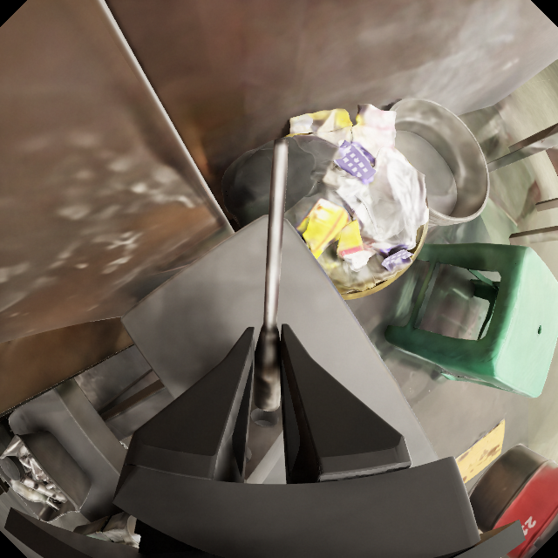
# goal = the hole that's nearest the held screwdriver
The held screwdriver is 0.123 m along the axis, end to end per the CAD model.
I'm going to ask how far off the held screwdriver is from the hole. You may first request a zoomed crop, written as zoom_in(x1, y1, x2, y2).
zoom_in(180, 310, 330, 460)
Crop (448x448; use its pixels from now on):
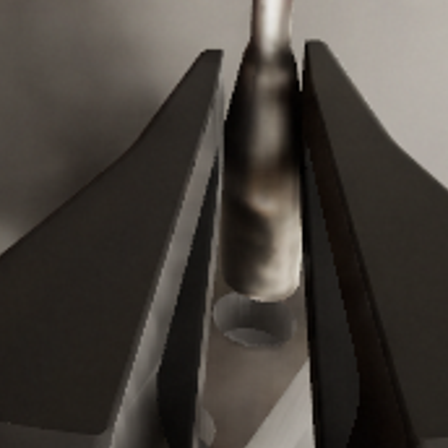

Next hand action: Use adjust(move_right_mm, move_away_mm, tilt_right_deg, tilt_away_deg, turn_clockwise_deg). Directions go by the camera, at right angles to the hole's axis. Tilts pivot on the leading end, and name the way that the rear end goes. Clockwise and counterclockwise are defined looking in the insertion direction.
adjust(-0.3, -4.9, 0, 3, 0)

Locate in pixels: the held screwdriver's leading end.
[258, 275]

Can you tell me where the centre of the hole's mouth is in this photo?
[254, 318]

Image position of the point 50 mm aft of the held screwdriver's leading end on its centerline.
[272, 40]

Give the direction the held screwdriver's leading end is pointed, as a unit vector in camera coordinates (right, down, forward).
[-0.07, 0.93, 0.36]

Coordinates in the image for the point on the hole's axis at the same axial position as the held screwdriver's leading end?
[255, 294]

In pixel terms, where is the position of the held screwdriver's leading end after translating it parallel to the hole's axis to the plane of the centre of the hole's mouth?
[257, 299]

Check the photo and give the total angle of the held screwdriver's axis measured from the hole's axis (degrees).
3°
